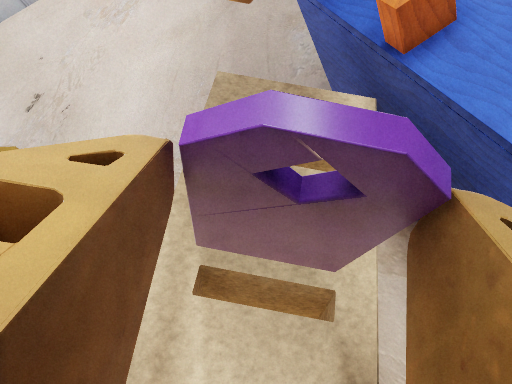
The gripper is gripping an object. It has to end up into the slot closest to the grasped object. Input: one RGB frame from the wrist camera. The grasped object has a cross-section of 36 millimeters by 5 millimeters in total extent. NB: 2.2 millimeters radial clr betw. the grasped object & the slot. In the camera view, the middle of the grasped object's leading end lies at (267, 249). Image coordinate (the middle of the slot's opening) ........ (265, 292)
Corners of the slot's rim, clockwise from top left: (199, 264), (335, 290), (334, 322), (191, 294)
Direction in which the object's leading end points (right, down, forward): [-0.10, 0.36, 0.93]
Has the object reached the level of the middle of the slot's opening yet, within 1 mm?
No
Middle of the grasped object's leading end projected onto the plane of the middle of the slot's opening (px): (261, 279)
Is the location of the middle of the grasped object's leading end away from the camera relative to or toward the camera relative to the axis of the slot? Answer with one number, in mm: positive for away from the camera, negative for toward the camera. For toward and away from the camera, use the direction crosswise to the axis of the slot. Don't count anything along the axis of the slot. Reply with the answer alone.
3.6
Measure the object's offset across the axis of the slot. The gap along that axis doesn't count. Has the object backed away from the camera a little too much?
Yes
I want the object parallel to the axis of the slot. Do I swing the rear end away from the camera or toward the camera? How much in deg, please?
14 degrees away
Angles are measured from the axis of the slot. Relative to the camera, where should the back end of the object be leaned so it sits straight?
Away from the camera
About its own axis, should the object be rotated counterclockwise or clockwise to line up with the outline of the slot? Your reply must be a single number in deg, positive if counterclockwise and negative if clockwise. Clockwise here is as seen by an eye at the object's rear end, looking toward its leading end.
-1
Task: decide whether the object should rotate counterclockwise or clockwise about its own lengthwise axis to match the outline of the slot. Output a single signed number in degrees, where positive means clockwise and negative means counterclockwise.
1
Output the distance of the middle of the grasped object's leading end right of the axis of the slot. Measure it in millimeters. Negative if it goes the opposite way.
-2.0
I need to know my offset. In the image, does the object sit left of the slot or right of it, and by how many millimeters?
Left of it, 2.0 mm
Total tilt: 14 degrees
